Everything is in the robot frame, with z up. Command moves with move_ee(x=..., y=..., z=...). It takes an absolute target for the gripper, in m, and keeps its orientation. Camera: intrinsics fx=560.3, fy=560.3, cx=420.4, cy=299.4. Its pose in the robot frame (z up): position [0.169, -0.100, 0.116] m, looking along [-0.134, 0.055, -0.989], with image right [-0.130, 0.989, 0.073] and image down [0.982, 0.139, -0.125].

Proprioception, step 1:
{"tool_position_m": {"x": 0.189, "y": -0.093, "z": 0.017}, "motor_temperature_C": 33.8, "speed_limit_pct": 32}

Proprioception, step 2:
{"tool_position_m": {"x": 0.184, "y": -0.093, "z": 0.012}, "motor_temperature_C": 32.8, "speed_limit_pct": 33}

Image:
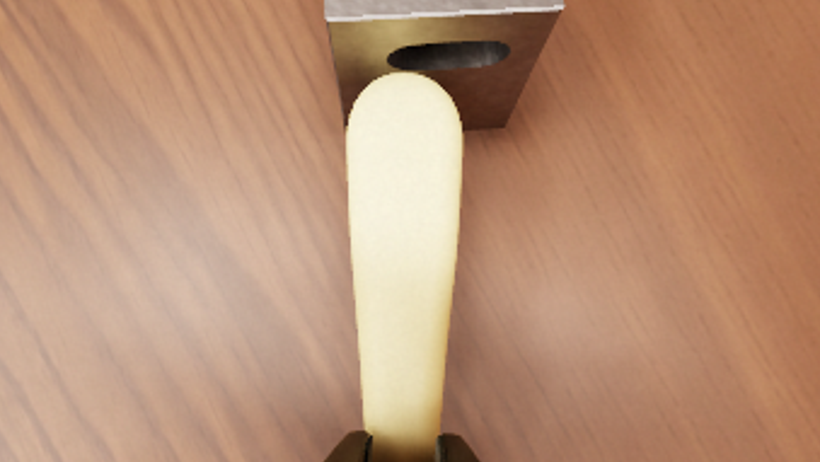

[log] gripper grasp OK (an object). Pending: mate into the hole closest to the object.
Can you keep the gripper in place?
move_ee(x=0.184, y=-0.093, z=0.012)
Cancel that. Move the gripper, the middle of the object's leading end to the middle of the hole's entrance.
move_ee(x=0.182, y=-0.085, z=0.018)
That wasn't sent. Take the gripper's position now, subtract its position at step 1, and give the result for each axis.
{"x": -0.005, "y": 0.000, "z": -0.005}
